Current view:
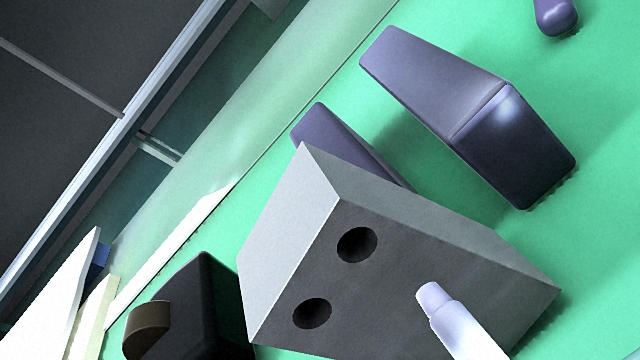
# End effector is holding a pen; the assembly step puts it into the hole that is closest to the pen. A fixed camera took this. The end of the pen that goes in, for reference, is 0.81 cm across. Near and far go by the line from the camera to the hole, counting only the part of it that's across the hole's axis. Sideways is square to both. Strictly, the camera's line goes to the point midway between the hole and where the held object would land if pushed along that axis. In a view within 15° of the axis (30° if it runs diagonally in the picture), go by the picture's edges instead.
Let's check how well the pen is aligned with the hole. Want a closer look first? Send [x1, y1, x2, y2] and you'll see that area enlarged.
[250, 70, 540, 360]
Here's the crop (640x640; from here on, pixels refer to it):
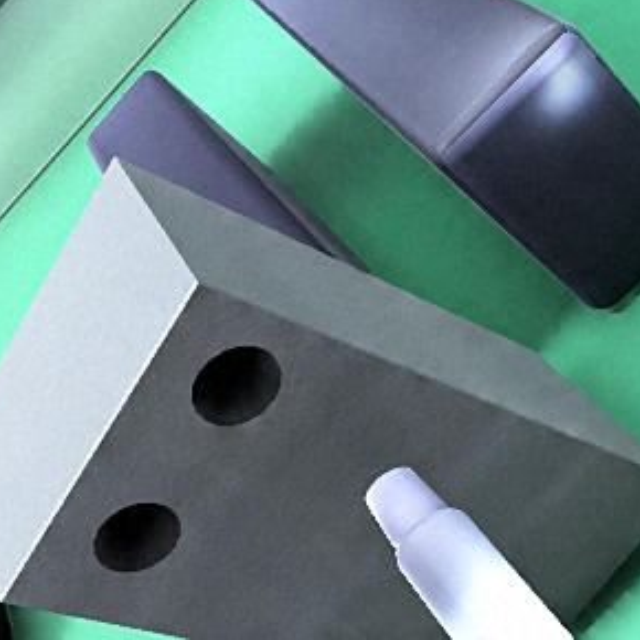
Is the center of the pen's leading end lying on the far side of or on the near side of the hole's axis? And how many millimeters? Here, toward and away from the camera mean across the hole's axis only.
near side, 4 mm
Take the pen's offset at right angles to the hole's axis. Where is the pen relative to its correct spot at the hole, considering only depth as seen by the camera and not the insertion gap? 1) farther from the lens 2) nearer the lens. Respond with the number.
2
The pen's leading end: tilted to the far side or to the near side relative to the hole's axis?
near side
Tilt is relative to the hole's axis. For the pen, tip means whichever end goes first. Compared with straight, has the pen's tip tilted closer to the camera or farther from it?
Closer to the camera.
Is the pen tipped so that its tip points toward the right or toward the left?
Its tip points toward the left.
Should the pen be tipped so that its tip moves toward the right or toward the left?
Its tip should move toward the right.
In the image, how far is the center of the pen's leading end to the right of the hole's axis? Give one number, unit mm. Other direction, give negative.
8
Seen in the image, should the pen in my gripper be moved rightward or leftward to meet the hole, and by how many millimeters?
Leftward, 8 mm
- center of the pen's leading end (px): (390, 487)
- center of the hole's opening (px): (237, 386)
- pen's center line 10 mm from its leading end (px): (454, 568)
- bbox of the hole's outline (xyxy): [191, 346, 281, 425]
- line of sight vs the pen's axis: 61°
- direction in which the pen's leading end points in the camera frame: [-0.39, -0.52, 0.76]
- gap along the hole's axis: 30 mm
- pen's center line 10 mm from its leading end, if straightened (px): (445, 562)
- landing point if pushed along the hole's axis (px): (275, 332)
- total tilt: 10°
